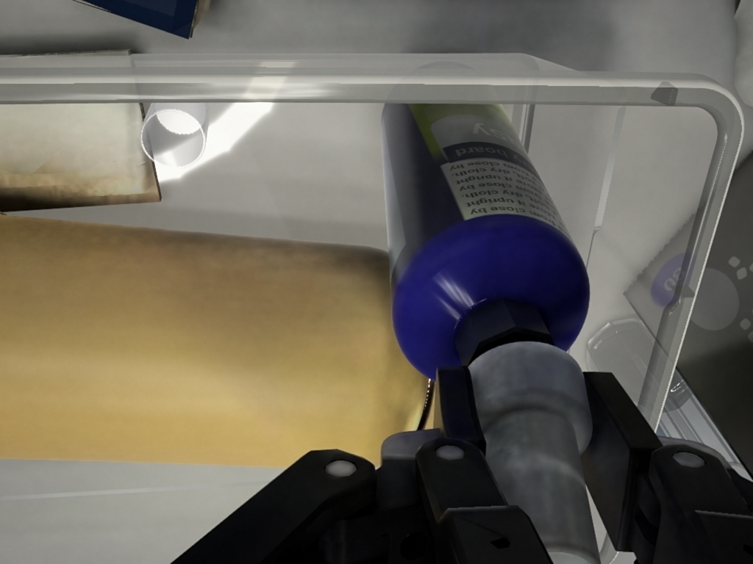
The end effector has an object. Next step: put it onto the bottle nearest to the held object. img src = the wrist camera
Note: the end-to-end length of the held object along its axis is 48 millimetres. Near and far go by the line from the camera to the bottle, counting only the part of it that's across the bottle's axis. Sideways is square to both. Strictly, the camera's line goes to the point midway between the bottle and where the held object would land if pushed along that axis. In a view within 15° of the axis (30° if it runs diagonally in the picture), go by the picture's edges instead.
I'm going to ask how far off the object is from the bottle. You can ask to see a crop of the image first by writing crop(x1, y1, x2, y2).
crop(290, 174, 680, 564)
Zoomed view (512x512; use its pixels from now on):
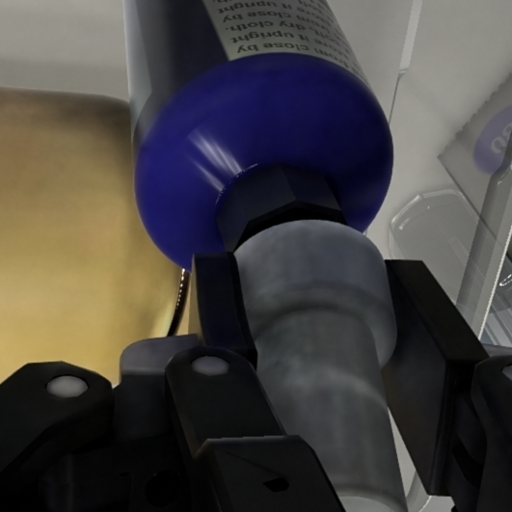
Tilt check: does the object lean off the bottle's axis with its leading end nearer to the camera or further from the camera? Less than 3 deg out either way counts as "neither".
neither
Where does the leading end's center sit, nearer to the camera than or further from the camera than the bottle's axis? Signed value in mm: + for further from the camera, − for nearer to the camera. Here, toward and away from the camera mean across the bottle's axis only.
2.3
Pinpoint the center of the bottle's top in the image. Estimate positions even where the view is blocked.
(293, 252)
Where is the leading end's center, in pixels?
(303, 279)
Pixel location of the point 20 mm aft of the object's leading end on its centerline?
(320, 369)
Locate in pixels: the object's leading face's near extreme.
(279, 222)
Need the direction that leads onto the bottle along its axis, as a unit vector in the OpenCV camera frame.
[-0.11, -0.53, 0.84]
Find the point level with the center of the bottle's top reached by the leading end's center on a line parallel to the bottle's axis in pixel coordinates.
(295, 262)
